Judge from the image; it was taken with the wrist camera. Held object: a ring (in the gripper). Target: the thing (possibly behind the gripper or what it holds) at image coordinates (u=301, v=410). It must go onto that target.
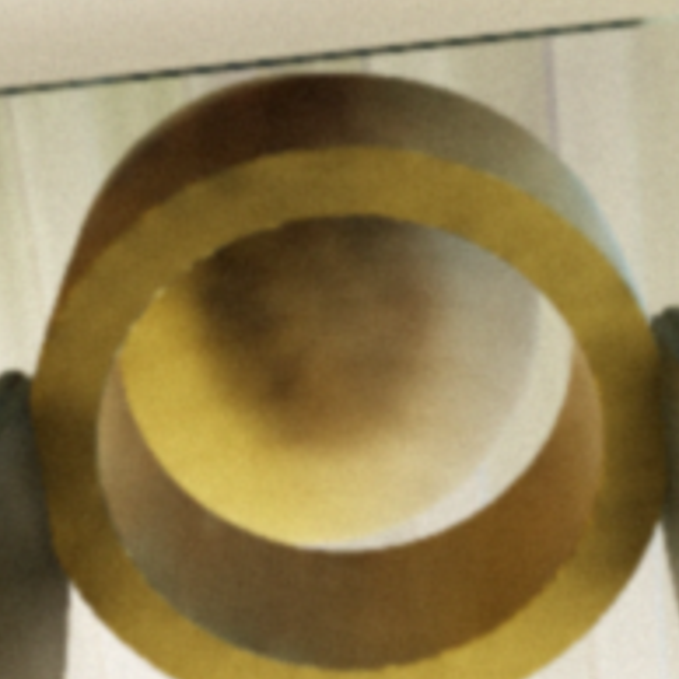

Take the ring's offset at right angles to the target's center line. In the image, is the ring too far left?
No
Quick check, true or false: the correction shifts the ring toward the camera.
False
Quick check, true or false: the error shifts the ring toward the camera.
True
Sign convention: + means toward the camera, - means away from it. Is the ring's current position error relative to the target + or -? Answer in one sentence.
The error is +.
